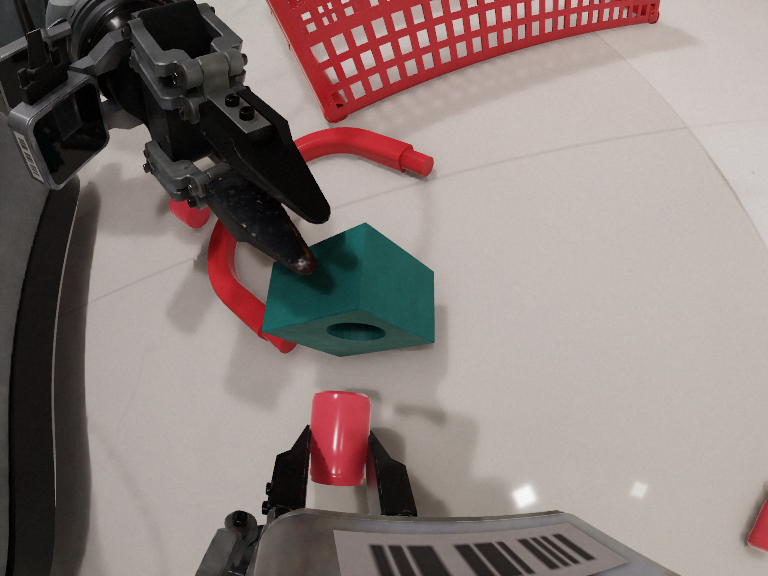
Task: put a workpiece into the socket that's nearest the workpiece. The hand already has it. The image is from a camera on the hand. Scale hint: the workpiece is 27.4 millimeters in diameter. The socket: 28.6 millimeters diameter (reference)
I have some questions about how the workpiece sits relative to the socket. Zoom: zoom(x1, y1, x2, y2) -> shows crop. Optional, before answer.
zoom(230, 270, 480, 520)
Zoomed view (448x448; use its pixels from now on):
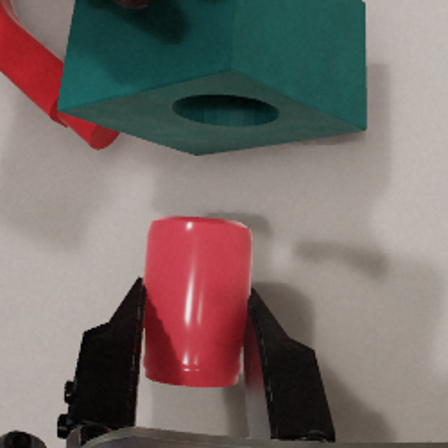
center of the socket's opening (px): (225, 111)
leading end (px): (201, 220)
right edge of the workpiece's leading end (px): (251, 224)
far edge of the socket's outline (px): (223, 126)
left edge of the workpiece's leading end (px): (151, 216)
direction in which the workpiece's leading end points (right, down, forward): [0.05, -0.93, 0.36]
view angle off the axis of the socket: 73 deg
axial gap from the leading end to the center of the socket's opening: 28.5 mm
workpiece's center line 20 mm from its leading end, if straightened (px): (196, 296)
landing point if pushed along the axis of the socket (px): (208, 116)

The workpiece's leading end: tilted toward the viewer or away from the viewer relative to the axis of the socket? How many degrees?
3 deg toward

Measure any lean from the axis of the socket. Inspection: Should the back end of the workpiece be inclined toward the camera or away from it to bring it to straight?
The back end should be inclined 3° toward the camera.

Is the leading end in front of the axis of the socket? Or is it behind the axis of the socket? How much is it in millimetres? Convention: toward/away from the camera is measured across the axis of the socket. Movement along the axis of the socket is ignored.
5.4 mm behind

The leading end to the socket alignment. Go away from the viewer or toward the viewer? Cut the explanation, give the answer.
toward

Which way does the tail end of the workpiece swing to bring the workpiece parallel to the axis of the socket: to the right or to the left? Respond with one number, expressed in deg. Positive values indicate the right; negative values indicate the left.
0
